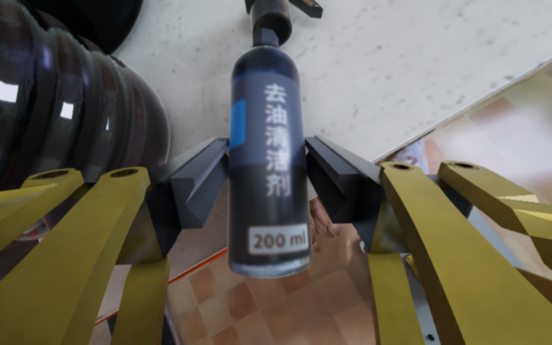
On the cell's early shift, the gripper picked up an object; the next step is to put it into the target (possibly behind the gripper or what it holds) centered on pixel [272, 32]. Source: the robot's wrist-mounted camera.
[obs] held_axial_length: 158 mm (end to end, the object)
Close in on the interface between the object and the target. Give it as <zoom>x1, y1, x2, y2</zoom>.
<zoom>170, 0, 320, 150</zoom>
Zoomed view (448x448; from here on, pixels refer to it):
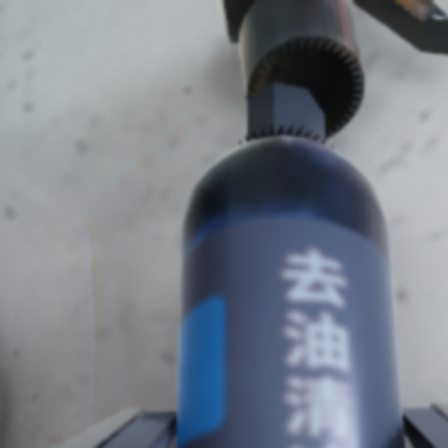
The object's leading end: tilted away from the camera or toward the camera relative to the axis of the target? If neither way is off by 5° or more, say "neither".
neither
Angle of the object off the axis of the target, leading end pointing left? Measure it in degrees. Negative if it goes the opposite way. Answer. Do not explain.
-6
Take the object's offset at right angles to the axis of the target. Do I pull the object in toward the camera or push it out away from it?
Pull it in toward the camera, 2.3 mm.
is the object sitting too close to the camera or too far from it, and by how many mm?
too far from the camera, 2.3 mm
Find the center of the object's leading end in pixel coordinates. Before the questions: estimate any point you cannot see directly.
(283,121)
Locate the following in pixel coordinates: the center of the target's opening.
(306,96)
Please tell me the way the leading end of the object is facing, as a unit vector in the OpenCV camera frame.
[-0.03, -0.98, 0.20]
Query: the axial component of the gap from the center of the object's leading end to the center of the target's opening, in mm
3.2 mm
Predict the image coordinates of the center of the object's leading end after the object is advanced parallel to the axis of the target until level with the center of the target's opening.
(281,110)
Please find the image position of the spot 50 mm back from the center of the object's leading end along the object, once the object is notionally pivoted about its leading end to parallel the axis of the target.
(310,301)
